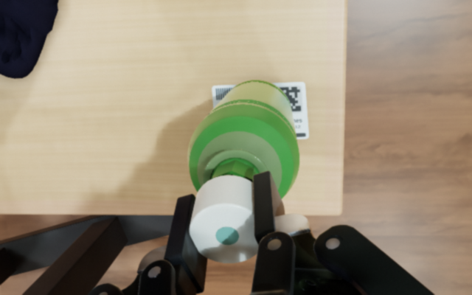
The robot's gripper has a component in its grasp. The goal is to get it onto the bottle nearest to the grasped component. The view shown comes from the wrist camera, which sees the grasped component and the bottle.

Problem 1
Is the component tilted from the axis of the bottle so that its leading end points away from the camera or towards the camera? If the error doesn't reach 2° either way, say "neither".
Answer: Towards
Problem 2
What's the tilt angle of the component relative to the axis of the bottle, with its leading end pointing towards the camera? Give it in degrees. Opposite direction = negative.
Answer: 12
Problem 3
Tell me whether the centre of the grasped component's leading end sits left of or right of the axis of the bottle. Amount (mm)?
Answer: Right, 0.1 mm
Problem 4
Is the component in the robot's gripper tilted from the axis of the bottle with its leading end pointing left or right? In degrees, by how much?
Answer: Left, 7°
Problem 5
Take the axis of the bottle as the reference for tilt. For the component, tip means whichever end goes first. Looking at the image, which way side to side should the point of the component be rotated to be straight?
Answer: Right
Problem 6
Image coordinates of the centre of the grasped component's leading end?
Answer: (230, 203)
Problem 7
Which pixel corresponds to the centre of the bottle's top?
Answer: (231, 197)
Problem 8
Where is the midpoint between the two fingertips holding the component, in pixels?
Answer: (231, 201)
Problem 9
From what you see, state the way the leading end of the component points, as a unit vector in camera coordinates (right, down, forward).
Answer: [0.05, -0.48, 0.87]
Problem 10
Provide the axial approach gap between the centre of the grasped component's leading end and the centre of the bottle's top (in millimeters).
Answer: 6.1 mm
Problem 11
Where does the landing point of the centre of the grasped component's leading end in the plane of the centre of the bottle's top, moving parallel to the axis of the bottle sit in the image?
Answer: (231, 198)
